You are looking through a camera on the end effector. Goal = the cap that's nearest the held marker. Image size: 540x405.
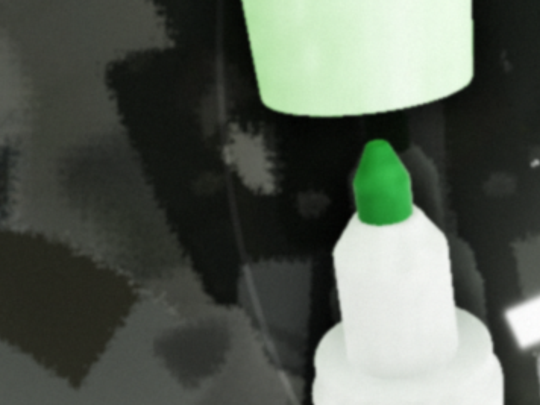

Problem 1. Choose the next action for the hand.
It's lined up and straight, so slide it straight in.

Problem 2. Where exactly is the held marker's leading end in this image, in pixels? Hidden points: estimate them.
(376, 142)

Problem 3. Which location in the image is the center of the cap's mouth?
(366, 84)

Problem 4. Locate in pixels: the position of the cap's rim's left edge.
(271, 95)

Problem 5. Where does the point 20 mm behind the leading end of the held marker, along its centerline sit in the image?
(403, 354)

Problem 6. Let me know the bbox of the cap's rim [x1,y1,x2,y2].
[271, 63, 463, 112]

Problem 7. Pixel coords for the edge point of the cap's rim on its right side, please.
(461, 73)

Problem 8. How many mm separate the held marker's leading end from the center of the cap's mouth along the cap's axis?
4.9 mm

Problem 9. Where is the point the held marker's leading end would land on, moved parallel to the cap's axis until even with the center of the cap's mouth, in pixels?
(369, 79)

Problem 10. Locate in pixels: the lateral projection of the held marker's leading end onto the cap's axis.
(374, 149)
